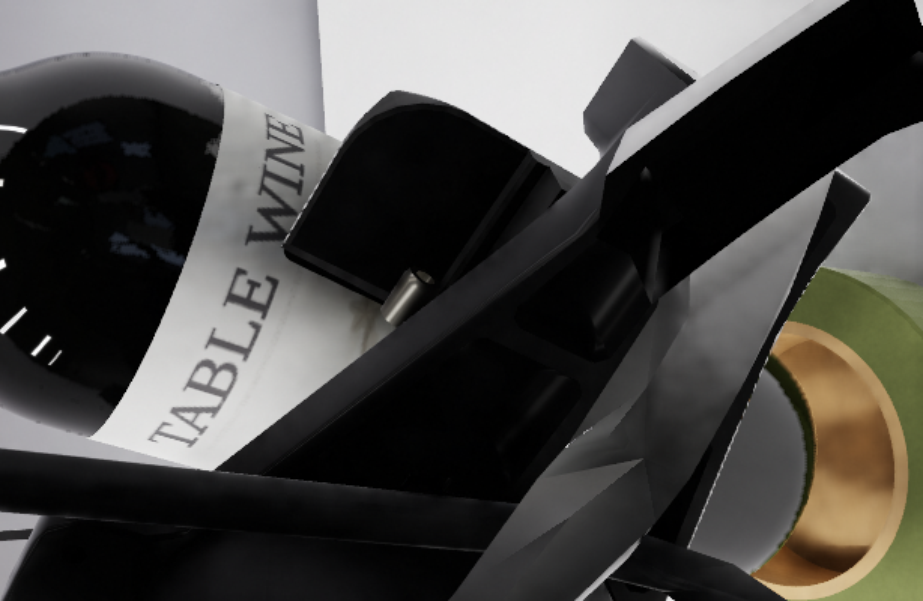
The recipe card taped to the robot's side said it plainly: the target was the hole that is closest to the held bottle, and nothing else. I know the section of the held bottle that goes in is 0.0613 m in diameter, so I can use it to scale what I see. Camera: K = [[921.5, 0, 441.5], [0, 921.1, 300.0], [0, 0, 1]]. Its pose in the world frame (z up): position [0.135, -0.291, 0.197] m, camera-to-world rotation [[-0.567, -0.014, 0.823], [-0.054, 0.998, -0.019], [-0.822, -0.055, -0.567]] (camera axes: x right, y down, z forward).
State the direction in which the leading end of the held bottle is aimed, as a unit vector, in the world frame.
[-0.10, 0.28, -0.95]

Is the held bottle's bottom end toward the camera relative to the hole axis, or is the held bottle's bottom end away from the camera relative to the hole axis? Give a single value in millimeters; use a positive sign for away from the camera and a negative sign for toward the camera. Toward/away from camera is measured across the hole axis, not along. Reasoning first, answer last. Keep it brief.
Leading end at (716, 464), hole at (773, 457)
Gap along the axis ≈ 25.5 mm
Pushed straight in, it lands at (783, 459)
Its miss has a component of 9.8 px toward the camera
Scale that way ≈ 3.44 px/mm
Offset = 9.8 / 3.44 = 2.8 mm
Final answer: -2.8

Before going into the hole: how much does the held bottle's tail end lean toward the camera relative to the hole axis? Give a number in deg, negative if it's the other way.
-2

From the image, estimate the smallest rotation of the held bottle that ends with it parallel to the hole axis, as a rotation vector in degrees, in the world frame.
[-16, -6, 0]

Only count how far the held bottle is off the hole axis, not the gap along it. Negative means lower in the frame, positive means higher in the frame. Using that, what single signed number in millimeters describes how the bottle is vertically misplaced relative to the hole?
-0.8 mm

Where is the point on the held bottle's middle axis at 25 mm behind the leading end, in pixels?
(638, 435)

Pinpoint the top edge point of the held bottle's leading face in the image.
(726, 350)

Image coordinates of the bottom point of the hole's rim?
(790, 586)

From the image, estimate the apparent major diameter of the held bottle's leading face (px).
243

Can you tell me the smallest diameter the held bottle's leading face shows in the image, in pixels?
184

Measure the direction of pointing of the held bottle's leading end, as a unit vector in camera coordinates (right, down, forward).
[0.83, 0.33, 0.45]

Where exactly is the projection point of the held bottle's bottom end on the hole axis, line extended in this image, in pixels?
(706, 461)
